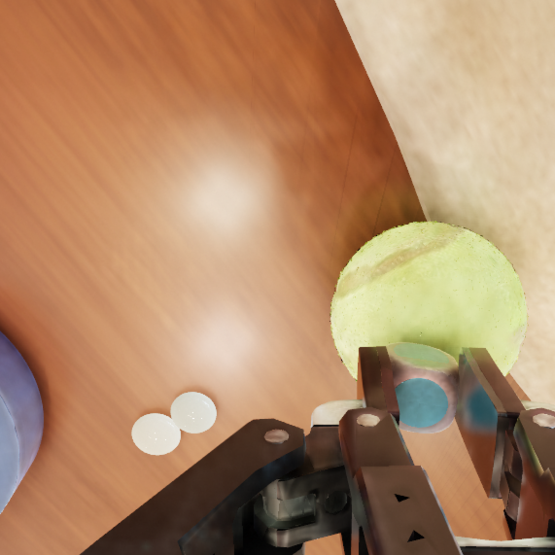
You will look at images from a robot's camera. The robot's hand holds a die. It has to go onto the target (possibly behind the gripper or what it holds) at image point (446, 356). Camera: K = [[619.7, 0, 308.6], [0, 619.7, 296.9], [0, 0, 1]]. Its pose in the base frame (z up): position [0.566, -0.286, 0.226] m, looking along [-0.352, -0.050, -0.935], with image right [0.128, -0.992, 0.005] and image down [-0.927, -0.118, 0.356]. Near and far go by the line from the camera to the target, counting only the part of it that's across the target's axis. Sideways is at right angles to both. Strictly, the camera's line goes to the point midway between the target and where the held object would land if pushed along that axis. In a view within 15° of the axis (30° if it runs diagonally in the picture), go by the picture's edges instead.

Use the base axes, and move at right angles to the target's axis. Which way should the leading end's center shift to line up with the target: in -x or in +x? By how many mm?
+x, 5.7 mm

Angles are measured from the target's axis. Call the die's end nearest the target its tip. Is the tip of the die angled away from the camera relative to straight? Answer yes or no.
yes

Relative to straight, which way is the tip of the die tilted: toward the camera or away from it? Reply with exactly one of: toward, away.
away

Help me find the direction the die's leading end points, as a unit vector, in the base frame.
[-0.10, -0.04, -0.99]

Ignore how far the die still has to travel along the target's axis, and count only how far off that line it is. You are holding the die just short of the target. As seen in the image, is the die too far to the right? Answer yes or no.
No

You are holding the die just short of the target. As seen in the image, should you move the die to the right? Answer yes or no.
Yes

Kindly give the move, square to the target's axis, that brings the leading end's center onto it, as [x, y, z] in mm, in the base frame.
[5.7, -9.2, 0.0]

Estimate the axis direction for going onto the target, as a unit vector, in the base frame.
[0.00, 0.00, -1.00]
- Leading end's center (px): (412, 371)
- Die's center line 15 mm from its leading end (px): (419, 392)
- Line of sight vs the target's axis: 29 deg
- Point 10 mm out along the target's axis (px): (454, 372)
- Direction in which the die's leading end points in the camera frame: [0.02, -0.25, 0.97]
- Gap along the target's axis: 1.2 mm
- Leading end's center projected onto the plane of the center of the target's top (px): (411, 369)
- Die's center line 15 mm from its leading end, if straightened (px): (421, 397)
